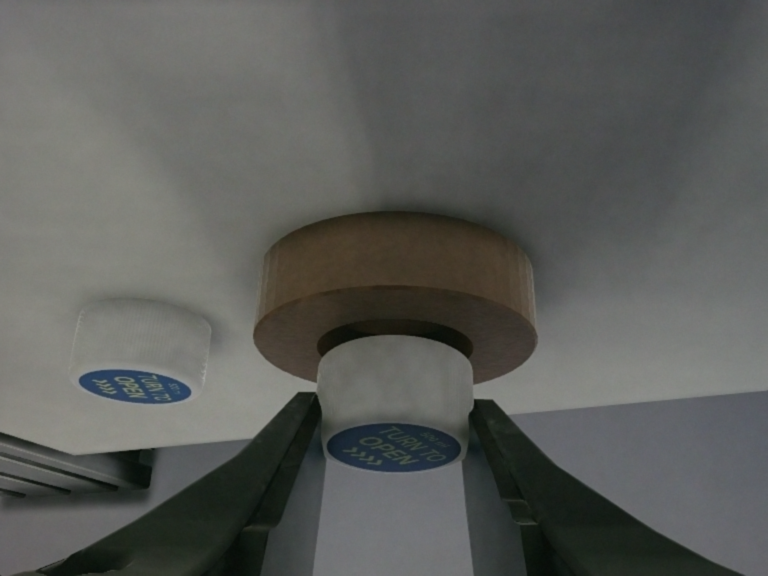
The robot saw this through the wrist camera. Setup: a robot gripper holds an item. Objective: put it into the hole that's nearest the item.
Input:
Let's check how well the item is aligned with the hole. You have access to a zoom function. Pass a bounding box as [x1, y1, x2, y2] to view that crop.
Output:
[230, 240, 520, 530]
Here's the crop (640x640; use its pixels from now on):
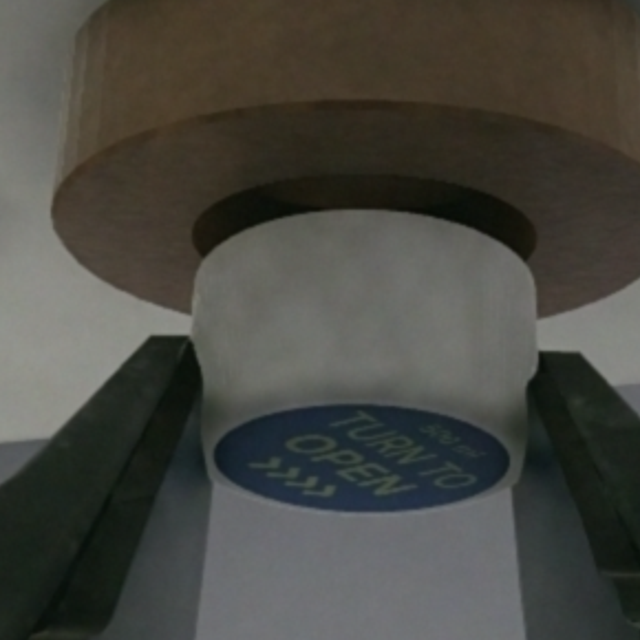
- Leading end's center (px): (364, 291)
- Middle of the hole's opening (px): (363, 242)
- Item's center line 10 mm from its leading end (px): (362, 396)
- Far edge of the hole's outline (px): (363, 299)
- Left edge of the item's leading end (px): (195, 288)
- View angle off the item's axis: 63 degrees
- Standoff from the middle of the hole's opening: 4.7 mm
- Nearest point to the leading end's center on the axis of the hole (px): (363, 292)
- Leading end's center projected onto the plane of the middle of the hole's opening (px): (365, 242)
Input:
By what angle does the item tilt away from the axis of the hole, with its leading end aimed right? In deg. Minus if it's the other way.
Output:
0
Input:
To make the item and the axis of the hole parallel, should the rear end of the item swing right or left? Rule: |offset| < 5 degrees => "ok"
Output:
ok
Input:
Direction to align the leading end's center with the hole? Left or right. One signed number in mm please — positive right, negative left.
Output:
-0.1
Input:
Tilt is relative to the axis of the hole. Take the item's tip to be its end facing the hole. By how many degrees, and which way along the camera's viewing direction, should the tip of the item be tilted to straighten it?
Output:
7° toward the camera
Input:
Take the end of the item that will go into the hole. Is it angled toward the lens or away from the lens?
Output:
Away from the lens
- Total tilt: 7 degrees
